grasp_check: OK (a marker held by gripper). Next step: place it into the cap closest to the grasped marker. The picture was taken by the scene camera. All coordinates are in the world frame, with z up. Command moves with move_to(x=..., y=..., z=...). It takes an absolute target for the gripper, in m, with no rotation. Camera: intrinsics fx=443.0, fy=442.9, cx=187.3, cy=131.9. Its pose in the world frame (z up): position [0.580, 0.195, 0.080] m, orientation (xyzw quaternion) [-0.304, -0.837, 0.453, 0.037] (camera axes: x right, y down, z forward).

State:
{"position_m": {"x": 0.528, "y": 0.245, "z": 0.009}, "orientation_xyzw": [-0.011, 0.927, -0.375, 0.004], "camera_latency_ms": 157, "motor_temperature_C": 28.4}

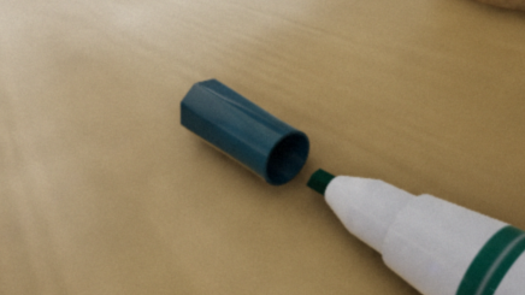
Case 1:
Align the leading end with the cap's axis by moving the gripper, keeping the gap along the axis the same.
move_to(x=0.528, y=0.245, z=0.011)
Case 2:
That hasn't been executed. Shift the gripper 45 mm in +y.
move_to(x=0.528, y=0.290, z=0.009)
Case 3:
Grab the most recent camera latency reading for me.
157 ms
